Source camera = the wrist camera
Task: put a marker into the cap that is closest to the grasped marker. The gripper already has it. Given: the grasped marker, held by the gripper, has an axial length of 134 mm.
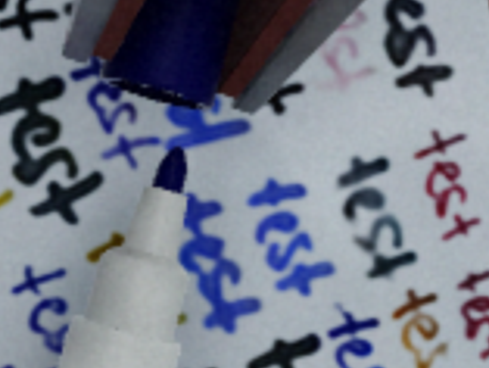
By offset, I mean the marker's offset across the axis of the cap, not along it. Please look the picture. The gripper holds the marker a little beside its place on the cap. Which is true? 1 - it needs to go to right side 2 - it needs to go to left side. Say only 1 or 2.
2
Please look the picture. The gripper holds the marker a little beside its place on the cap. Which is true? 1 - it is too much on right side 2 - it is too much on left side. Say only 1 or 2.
1
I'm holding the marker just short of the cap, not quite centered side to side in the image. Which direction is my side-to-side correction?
Leftward.
